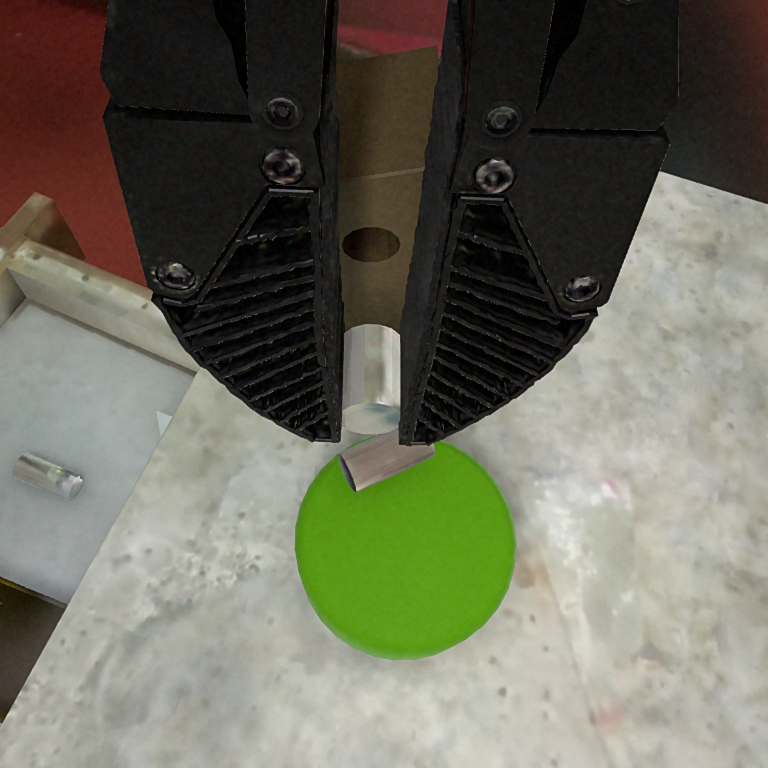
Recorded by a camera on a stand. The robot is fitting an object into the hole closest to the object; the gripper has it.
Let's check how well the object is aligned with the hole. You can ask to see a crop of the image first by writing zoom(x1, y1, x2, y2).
zoom(170, 160, 490, 480)
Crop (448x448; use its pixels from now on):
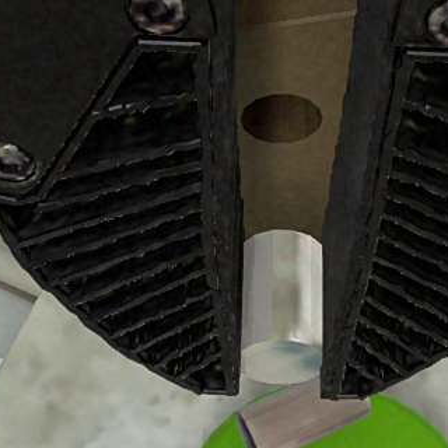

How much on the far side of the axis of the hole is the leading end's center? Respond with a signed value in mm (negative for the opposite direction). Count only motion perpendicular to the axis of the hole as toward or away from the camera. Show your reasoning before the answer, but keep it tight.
Leading end at (281, 253), hole at (281, 119)
Gap along the axis ≈ 26.4 mm
Pushed straight in, it lands at (278, 110)
Its miss has a component of 9.4 px toward the camera
Scale that way ≈ 3.73 px/mm
Offset = 9.4 / 3.73 = 2.5 mm
Final answer: -2.5

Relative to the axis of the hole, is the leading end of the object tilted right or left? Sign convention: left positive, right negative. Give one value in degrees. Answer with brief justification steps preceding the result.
Leading end at (281, 253)
10 mm back along its center line: (281, 309)
If it were straight, that would be at (283, 313)
The difference has a component of 1.8 px left
At about 6.86 px/mm, that's 1.8 / 6.86 = 0.3 mm
Its rear end leans asin(0.3 / 10) = 2° that way, so its leading end points right
Final answer: -2

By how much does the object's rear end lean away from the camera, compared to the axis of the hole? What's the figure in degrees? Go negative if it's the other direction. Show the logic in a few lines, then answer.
Leading end at (281, 253)
10 mm back along its center line: (281, 309)
If it were straight, that would be at (283, 313)
The difference has a component of 3.4 px toward the camera
At about 2.92 px/mm, that's 3.4 / 2.92 = 1.2 mm
Its rear end leans asin(1.2 / 10) = 7° that way, so its leading end points away from the camera
Final answer: -7

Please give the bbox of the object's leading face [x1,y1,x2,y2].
[238, 228, 324, 276]

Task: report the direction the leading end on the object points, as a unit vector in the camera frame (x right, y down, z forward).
[0.00, -0.85, 0.53]

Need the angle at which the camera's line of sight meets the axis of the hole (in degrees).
54

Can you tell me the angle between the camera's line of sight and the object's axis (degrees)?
55

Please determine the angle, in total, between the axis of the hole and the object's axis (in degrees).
7
